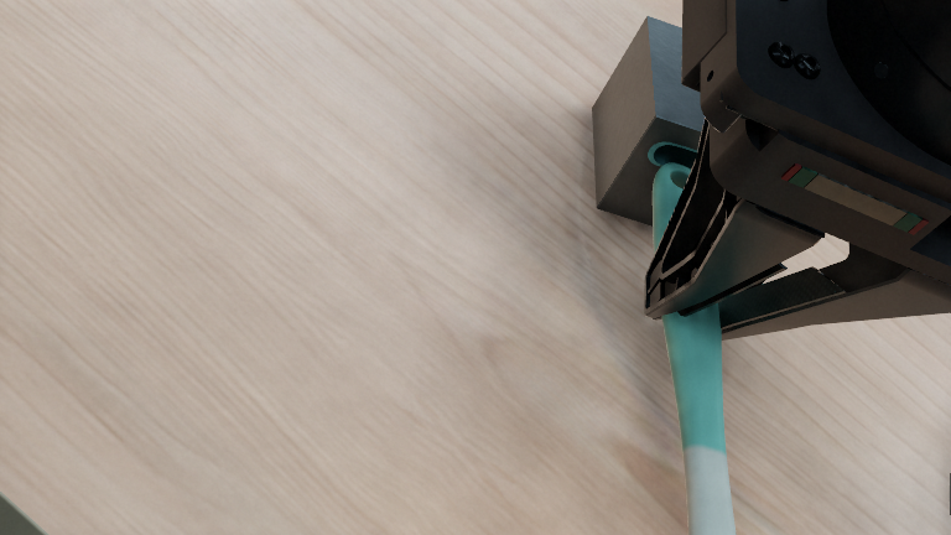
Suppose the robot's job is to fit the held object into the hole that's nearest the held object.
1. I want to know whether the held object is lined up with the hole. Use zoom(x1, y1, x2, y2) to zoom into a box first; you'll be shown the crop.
zoom(620, 120, 750, 250)
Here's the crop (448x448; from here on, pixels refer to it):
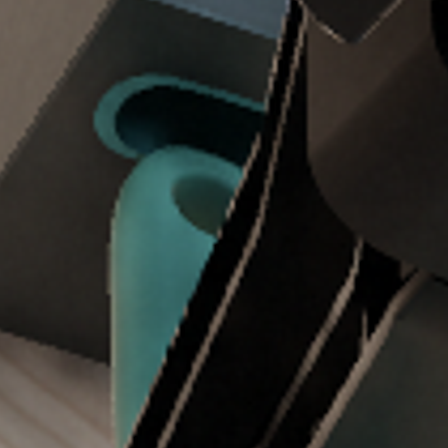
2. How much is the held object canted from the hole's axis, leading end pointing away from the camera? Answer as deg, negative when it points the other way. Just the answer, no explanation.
2
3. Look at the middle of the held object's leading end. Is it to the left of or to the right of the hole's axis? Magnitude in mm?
left, 2.2 mm
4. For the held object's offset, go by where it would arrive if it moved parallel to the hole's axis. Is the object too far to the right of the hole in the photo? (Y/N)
N
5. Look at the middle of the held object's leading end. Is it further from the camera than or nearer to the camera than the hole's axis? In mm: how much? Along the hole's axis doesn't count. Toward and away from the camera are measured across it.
further, 0.6 mm
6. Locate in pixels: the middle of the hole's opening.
(218, 139)
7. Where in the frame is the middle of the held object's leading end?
(193, 164)
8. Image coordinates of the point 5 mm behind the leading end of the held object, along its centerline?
(197, 205)
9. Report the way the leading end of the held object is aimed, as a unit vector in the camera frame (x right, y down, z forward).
[0.02, -0.69, 0.73]
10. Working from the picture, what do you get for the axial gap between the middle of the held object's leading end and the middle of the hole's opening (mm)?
2.0 mm
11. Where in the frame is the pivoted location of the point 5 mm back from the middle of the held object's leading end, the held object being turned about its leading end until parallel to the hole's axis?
(197, 206)
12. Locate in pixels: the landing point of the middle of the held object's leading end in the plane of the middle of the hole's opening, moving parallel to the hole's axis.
(191, 147)
